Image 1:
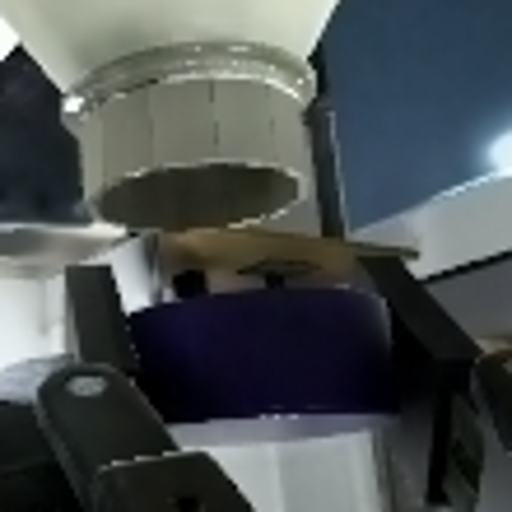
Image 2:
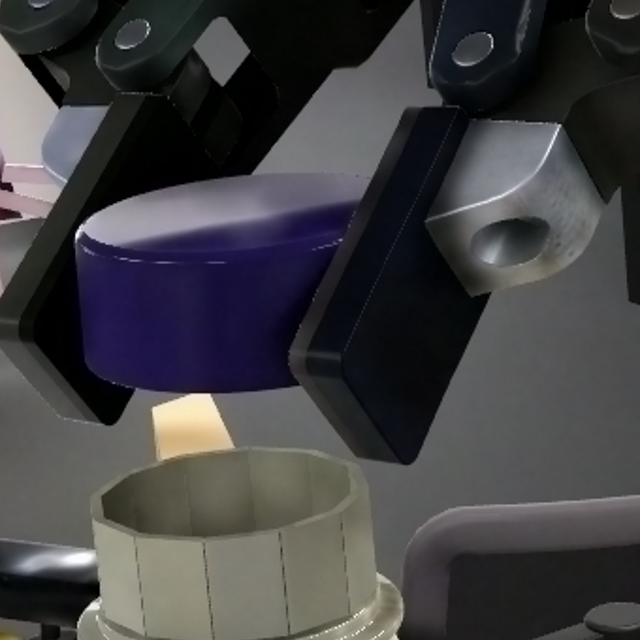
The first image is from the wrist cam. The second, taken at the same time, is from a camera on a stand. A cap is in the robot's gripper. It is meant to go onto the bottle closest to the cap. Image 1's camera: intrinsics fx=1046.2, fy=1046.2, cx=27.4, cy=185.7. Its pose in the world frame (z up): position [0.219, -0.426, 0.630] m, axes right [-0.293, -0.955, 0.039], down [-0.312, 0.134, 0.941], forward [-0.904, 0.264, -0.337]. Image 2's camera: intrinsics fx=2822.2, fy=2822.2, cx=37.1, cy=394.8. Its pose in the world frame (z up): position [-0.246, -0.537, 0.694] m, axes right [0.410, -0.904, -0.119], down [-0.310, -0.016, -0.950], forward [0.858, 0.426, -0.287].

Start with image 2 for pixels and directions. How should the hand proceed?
Shift the cap 4.8 mm to the left and 2.1 mm away from the viewer. Then push it straight on.
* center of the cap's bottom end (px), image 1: (243, 317)
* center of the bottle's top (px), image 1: (197, 200)
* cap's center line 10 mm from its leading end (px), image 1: (251, 384)
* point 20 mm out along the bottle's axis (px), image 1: (209, 326)
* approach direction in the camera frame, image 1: [-0.04, -0.94, 0.34]
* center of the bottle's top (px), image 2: (228, 491)
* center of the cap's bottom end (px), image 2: (252, 345)
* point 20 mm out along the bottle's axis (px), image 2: (212, 338)
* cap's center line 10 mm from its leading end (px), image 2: (243, 266)
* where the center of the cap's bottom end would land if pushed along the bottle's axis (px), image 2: (267, 492)
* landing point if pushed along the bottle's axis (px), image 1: (230, 196)
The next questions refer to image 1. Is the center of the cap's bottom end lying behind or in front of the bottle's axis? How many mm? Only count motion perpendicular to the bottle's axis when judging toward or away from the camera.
0.4 mm in front
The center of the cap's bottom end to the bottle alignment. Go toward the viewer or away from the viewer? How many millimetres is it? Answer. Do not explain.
0.4 mm away
